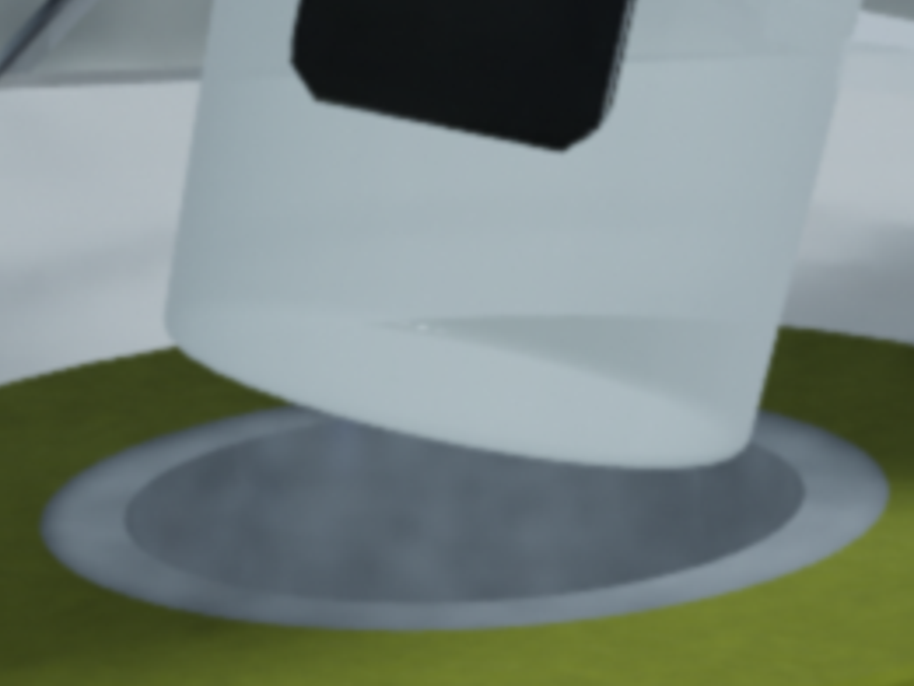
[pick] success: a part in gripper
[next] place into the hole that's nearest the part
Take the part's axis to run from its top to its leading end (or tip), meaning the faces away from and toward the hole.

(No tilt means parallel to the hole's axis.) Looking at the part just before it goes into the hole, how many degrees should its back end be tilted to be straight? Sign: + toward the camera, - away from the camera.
+5°
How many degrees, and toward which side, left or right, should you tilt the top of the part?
14 degrees, left
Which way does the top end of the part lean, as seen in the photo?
Right
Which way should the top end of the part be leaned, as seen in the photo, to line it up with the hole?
Left
